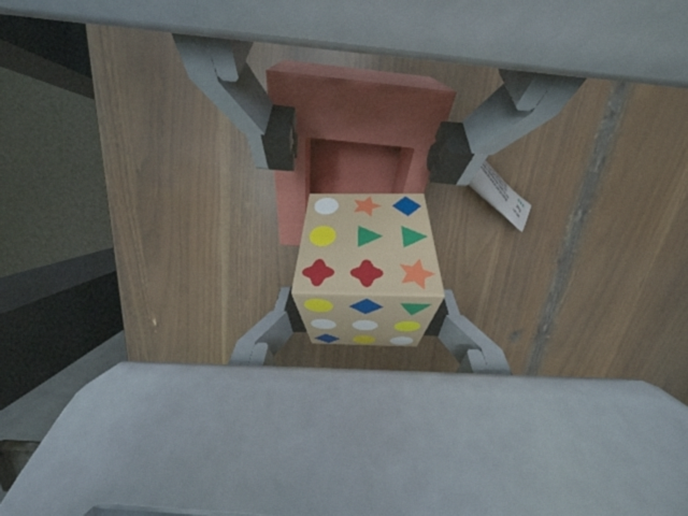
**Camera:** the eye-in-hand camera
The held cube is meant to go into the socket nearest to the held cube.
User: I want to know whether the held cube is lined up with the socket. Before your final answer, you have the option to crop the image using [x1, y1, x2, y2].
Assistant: [220, 40, 520, 340]
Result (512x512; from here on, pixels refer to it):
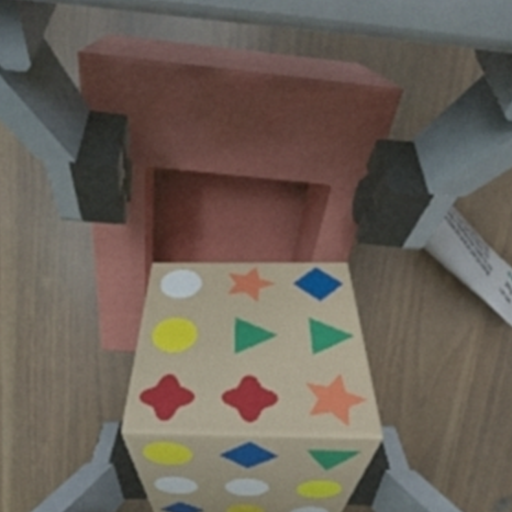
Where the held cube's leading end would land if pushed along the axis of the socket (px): (243, 295)
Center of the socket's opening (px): (228, 261)
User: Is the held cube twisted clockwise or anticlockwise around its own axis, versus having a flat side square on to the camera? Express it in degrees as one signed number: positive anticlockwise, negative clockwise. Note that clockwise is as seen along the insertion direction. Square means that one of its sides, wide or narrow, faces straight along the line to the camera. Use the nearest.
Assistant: -1
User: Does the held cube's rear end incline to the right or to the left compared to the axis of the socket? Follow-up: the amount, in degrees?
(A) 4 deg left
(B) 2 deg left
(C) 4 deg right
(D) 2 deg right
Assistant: A
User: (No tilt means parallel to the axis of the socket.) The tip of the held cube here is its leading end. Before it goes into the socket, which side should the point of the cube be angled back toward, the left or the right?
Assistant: It should be angled back toward the left.
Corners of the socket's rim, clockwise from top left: (144, 166), (332, 184), (292, 334), (145, 323)
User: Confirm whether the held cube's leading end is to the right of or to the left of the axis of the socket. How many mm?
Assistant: 4.1 mm right
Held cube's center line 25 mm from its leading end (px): (246, 388)
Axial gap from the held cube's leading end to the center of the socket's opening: 20.2 mm
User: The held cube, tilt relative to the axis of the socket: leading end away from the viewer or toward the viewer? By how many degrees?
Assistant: 12 deg toward
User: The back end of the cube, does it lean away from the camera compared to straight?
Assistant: Yes
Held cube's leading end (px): (246, 327)
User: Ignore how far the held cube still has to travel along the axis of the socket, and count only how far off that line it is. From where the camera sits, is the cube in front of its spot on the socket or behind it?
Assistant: behind
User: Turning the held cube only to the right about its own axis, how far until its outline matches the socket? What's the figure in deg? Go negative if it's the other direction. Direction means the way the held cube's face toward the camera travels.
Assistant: 8
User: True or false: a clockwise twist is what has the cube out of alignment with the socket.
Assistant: False
